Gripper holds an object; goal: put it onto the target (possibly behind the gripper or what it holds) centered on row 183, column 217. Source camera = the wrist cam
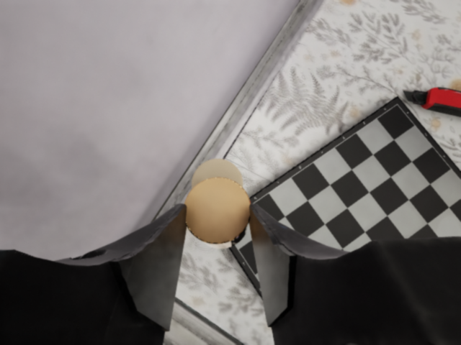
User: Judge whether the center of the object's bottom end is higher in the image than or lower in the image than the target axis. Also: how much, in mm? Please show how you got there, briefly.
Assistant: Lower end at [221, 219], target at [217, 183]
Gap along the axis ≈ 8.9 mm
Pushed straight on, it lands at [221, 219]
Its miss has a component of 35.4 px toward the bottom of the picture
Scale that way ≈ 1.23 px/mm
Offset = 35.4 / 1.23 = 28.8 mm
So: Lower, 28.8 mm

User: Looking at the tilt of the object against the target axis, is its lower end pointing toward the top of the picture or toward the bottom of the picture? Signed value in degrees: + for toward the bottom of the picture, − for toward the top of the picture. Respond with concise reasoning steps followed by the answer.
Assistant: Lower end at [221, 219]
30 mm back along its center line: [217, 210]
If it were straight, that would be at [219, 222]
The difference has a component of 11.7 px toward the top of the picture
At about 1.57 px/mm, that's 11.7 / 1.57 = 7.5 mm
Its upper end leans asin(7.5 / 30) = 14° that way, so its lower end points toward the bottom of the picture
So: 14
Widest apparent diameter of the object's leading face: 56 px
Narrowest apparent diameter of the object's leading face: 54 px
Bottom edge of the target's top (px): [216, 209]
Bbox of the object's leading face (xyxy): [194, 193, 249, 248]
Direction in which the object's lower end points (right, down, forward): [0.04, 0.39, 0.92]
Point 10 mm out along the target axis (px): [216, 182]
